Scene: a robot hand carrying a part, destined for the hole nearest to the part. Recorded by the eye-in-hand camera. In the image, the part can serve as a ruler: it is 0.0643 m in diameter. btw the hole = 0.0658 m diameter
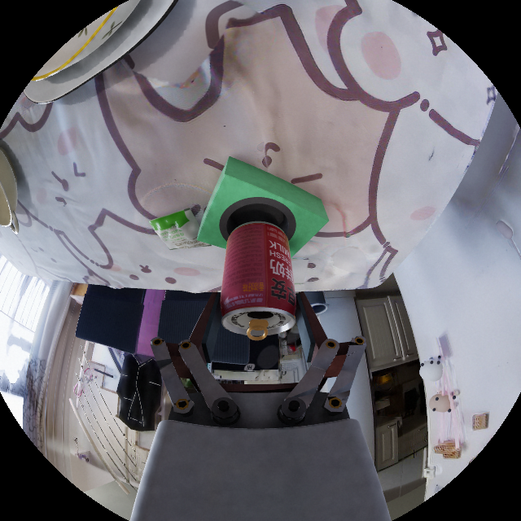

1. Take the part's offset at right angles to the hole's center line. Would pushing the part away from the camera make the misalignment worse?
Yes

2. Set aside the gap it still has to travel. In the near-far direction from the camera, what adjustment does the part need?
Move it nearer the camera.

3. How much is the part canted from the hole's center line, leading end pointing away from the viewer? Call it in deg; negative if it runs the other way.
1.7

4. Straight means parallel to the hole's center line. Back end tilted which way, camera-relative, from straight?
Toward the camera.

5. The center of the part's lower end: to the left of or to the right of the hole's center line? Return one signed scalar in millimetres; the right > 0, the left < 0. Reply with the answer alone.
0
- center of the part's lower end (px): (257, 243)
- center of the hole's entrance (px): (257, 228)
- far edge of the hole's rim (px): (257, 248)
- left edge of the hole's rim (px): (226, 228)
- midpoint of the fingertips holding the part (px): (258, 299)
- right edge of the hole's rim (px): (288, 228)
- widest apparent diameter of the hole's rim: 62 px
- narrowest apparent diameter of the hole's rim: 45 px
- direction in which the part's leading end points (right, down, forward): [-0.01, -0.78, 0.62]
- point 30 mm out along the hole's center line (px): (257, 250)
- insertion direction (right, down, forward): [-0.01, -0.80, 0.60]
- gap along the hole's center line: 13 mm
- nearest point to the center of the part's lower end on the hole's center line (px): (257, 237)
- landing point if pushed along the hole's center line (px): (257, 235)
